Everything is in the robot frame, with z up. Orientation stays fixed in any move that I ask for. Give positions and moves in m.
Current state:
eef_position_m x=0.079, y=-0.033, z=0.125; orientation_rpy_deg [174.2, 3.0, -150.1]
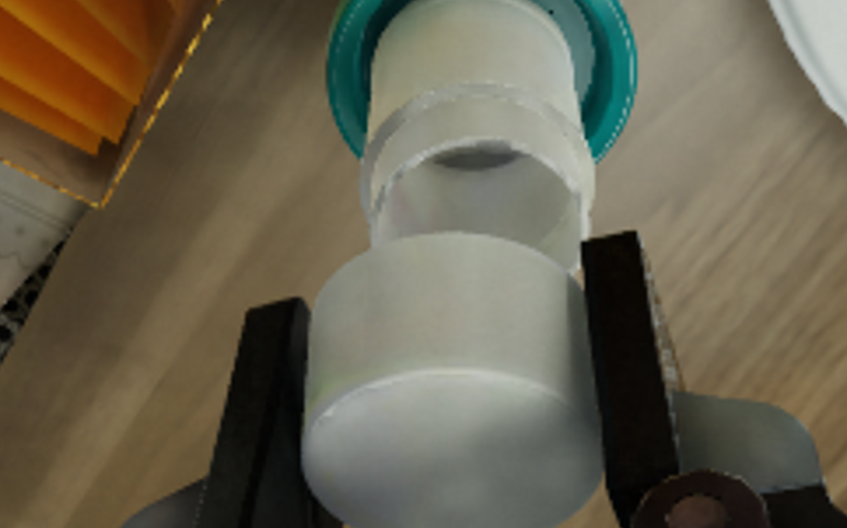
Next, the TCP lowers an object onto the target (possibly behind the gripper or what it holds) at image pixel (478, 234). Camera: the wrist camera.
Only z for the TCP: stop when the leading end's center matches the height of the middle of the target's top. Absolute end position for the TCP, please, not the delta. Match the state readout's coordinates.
x=0.079, y=-0.033, z=0.097
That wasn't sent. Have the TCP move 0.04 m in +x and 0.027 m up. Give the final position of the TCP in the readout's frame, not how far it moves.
x=0.119, y=-0.033, z=0.152
